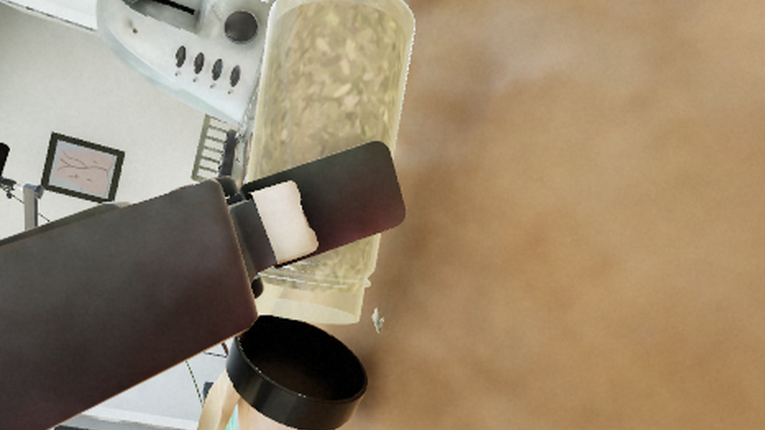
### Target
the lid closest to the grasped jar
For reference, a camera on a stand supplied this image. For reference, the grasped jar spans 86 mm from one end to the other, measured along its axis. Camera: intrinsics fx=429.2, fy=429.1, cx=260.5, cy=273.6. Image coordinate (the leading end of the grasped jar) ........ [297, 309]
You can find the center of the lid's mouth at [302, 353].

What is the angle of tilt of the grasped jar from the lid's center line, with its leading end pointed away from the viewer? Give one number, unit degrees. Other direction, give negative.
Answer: -15

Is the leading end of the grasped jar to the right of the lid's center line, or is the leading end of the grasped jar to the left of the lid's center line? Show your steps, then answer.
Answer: Leading end at [297, 309], lid at [302, 353]
Gap along the axis ≈ 13.8 mm
Pushed straight in, it lands at [282, 345]
Its miss has a component of 21.2 px to the left
Scale that way ≈ 3.15 px/mm
Offset = 21.2 / 3.15 = 6.7 mm
=> Left

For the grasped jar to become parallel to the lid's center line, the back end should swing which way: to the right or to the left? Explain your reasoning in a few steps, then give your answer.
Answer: Leading end at [297, 309]
50 mm back along its center line: [322, 145]
If it were straight, that would be at [362, 150]
The difference has a component of 43.2 px to the left
At about 3.55 px/mm, that's 43.2 / 3.55 = 12.2 mm
Its back end leans asin(12.2 / 50) = 14° that way, so its leading end points to the right
=> Right

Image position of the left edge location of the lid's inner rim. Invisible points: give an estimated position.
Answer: [241, 326]

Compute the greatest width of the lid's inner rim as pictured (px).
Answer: 134 px

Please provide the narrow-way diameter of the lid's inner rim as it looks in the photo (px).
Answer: 67 px

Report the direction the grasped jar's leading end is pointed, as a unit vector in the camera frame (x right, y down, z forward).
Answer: [-0.14, 0.99, 0.09]
